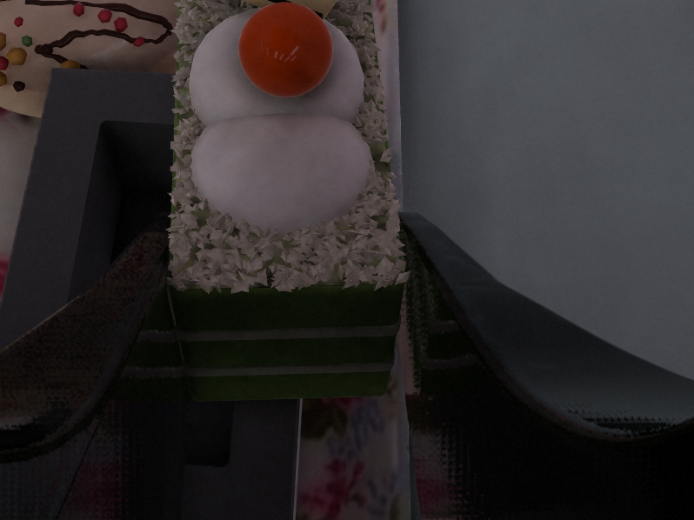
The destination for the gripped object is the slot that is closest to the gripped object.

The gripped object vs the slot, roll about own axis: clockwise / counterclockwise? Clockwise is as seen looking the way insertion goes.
counterclockwise
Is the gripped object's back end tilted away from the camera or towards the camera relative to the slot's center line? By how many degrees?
away, 5 deg
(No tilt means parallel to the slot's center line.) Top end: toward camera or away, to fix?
toward
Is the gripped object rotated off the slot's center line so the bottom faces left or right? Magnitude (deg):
left, 1 deg
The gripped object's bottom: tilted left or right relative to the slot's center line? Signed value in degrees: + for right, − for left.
-1
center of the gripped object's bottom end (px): [282, 218]
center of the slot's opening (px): [158, 277]
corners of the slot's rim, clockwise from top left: [101, 120], [259, 128], [228, 467], [38, 455]
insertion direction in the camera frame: [0.00, 0.49, 0.87]
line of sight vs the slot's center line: 26 deg
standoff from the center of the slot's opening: 21.4 mm
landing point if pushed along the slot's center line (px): [283, 274]
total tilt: 5 deg
